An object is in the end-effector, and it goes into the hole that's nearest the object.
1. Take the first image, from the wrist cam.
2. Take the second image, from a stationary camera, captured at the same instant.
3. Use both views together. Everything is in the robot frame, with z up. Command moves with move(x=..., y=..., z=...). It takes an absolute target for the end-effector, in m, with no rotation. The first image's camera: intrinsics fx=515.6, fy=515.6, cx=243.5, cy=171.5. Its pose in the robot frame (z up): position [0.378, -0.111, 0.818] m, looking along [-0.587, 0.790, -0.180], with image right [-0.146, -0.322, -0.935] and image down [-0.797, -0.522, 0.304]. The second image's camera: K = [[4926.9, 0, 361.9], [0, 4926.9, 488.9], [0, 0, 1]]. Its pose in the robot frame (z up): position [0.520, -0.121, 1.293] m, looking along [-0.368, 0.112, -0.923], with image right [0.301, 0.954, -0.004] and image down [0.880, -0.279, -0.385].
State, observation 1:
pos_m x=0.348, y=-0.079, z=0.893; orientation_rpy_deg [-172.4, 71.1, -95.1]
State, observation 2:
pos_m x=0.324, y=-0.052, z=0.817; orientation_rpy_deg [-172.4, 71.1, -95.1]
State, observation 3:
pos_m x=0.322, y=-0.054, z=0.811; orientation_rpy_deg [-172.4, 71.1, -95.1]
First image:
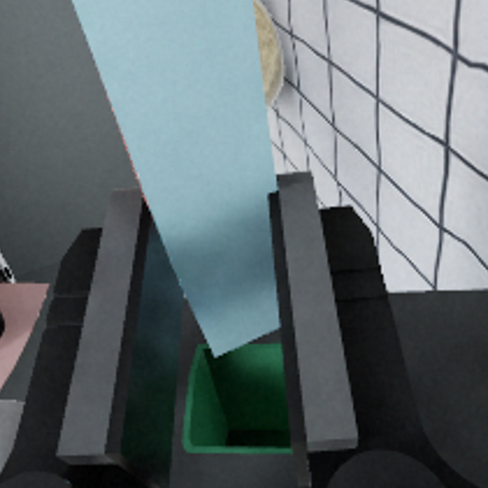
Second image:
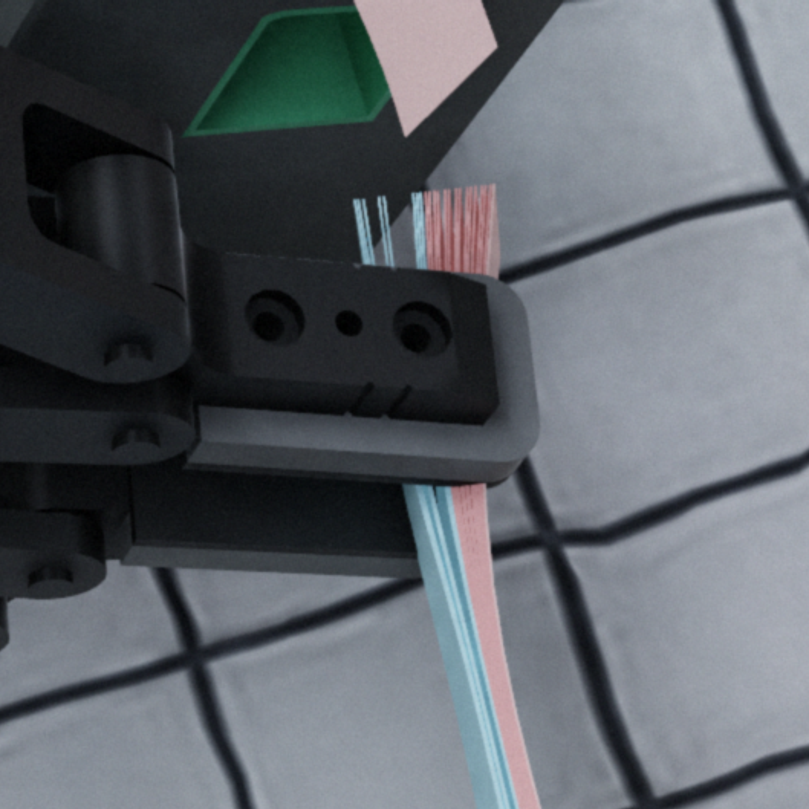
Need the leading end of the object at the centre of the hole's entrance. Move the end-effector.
move(x=0.302, y=-0.060, z=0.814)

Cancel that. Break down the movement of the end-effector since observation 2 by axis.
x=-0.002, y=-0.002, z=-0.006

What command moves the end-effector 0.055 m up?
move(x=0.322, y=-0.054, z=0.866)

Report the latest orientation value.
[-172.4, 71.1, -95.1]
